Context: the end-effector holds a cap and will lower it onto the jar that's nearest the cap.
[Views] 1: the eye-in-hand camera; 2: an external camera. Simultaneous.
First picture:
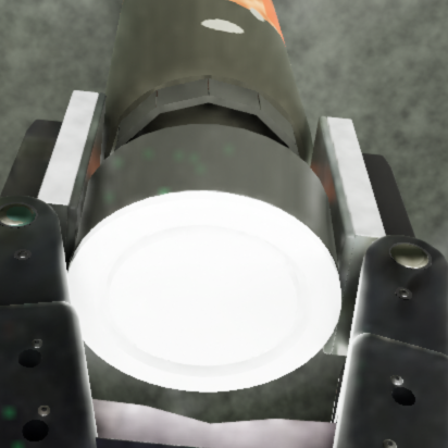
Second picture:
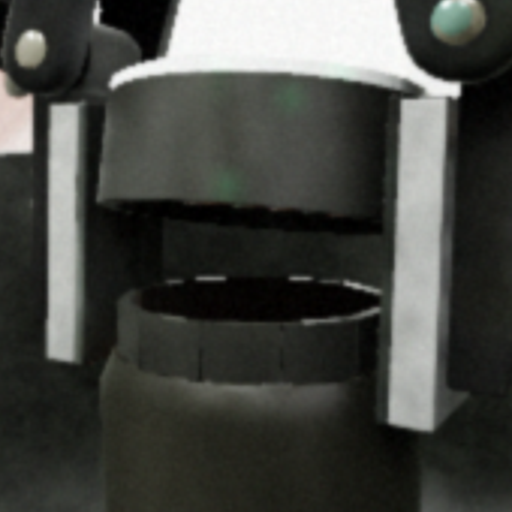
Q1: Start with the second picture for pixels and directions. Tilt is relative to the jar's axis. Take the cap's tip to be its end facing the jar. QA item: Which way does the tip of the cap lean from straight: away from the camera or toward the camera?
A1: The tip leans 9° toward the camera.
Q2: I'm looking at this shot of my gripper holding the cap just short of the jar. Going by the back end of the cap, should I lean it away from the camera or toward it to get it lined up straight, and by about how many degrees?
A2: Toward the camera, 9°
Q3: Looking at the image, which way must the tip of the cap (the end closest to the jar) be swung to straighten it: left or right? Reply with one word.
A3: right
